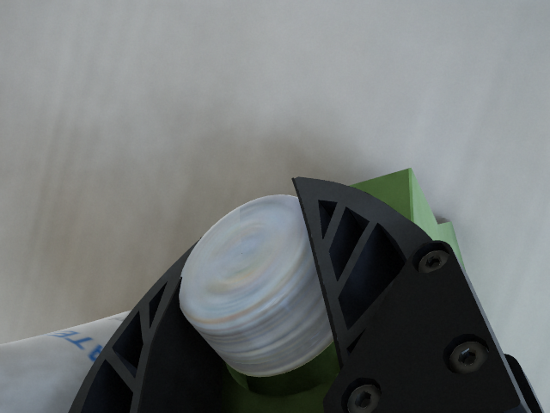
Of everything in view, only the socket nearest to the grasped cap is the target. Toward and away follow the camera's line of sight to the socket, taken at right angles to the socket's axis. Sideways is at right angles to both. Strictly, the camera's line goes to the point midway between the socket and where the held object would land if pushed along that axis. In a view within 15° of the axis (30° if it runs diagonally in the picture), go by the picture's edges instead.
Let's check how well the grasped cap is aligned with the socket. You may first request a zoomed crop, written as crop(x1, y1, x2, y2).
crop(70, 83, 400, 413)
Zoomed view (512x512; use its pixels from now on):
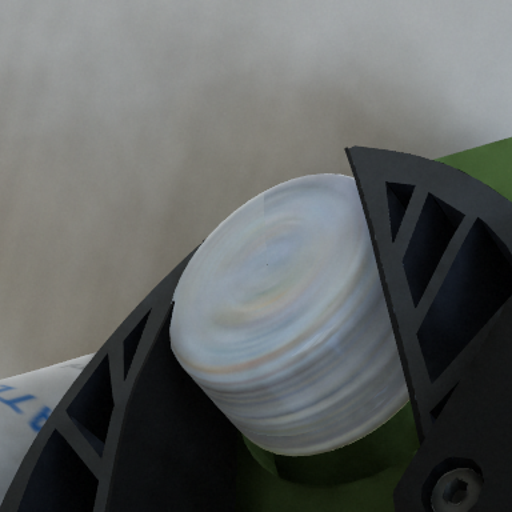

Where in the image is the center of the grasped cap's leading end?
(338, 343)

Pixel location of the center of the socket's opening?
(353, 364)

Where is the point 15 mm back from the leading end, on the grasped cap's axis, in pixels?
(287, 287)

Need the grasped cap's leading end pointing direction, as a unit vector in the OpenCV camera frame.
[0.52, 0.65, 0.55]

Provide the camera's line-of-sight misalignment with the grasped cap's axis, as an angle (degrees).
49

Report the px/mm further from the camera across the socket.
4.3

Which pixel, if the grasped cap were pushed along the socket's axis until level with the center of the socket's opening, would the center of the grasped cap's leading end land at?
(360, 372)

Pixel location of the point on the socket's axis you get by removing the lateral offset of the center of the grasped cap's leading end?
(331, 336)

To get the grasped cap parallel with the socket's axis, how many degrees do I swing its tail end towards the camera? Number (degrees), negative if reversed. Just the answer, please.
+3

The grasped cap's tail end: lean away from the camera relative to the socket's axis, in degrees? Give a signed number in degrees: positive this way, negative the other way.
+3

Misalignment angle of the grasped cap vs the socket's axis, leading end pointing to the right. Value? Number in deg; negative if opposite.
+4

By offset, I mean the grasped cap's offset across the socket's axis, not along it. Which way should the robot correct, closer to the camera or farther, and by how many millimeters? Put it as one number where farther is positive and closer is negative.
+2.4 mm

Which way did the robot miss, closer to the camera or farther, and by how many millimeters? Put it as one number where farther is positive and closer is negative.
-2.4 mm
